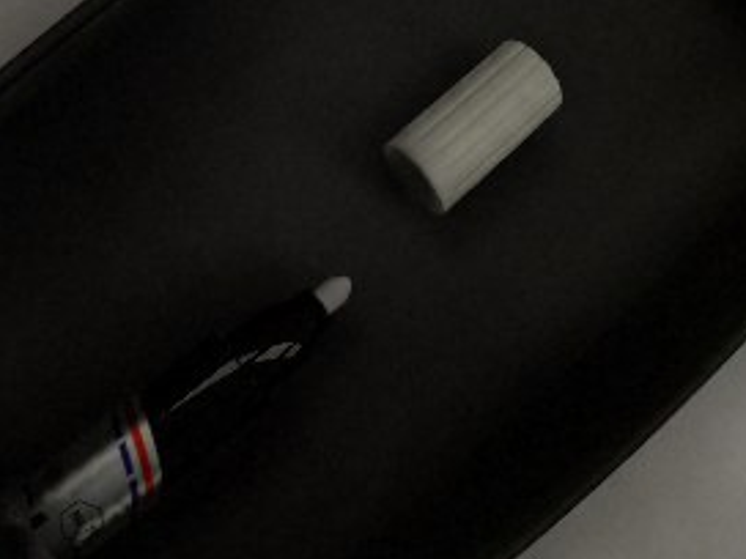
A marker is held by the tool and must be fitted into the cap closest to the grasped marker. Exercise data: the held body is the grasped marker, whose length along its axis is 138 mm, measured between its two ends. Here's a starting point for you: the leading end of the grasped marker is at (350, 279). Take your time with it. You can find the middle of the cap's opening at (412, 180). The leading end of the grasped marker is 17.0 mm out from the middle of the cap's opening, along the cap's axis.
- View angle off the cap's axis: 74 deg
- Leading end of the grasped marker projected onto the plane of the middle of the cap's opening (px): (431, 208)
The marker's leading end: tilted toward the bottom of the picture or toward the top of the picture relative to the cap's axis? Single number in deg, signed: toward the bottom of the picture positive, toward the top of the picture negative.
0
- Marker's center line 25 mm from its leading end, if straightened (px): (223, 384)
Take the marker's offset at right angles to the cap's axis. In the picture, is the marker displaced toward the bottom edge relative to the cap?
Yes
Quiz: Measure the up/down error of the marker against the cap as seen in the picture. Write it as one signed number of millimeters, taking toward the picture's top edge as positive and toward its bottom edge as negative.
-5.1 mm
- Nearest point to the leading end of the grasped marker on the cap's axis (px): (330, 251)
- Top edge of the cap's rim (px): (387, 151)
